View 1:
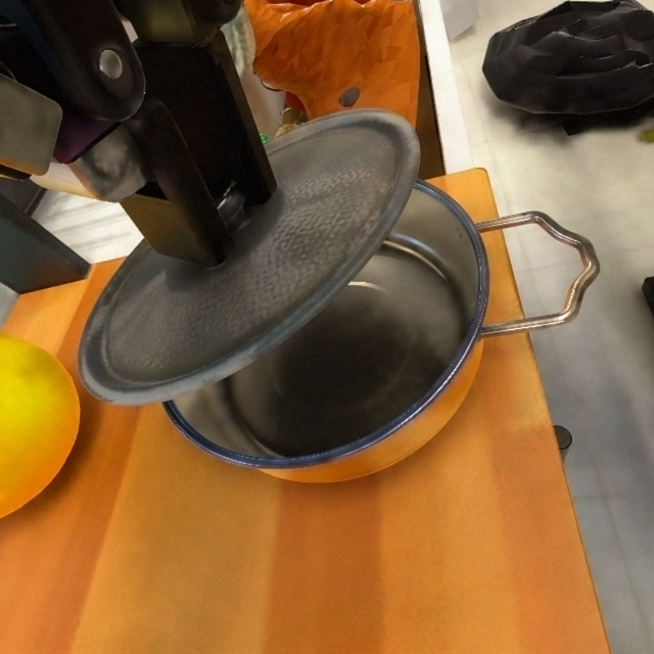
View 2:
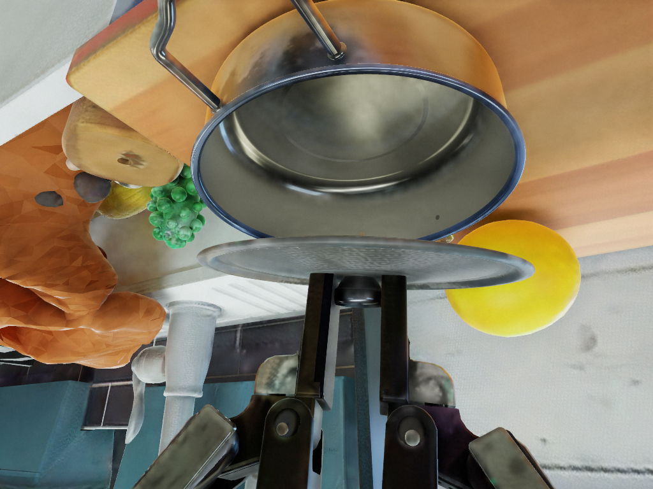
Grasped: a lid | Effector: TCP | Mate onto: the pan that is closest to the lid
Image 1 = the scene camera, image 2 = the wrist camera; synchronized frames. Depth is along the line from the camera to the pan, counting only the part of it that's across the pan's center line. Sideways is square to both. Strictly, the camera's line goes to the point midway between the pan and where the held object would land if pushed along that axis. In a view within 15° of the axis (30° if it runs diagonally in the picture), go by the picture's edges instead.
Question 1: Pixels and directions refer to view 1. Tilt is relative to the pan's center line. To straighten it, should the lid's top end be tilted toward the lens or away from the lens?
Toward the lens, 13 degrees.
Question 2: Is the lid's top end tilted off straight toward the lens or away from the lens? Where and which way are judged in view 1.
Away from the lens, 13 degrees.
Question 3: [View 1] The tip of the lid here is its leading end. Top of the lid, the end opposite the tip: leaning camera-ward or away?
Away
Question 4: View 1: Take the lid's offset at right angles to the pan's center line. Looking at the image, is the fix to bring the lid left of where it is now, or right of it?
The fix is to bring it right.
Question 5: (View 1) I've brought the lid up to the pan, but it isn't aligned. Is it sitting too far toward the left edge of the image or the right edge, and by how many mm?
The left edge, 7 mm
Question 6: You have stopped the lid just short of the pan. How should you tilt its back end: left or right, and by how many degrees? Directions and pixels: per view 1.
Right, 4°
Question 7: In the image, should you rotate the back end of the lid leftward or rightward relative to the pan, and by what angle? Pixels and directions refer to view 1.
Rightward, 4°
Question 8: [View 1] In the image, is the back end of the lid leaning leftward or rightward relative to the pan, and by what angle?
Leftward, 4°
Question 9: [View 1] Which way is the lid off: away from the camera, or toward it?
away
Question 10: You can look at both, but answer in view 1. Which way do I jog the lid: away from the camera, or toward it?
toward
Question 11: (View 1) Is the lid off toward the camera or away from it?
away
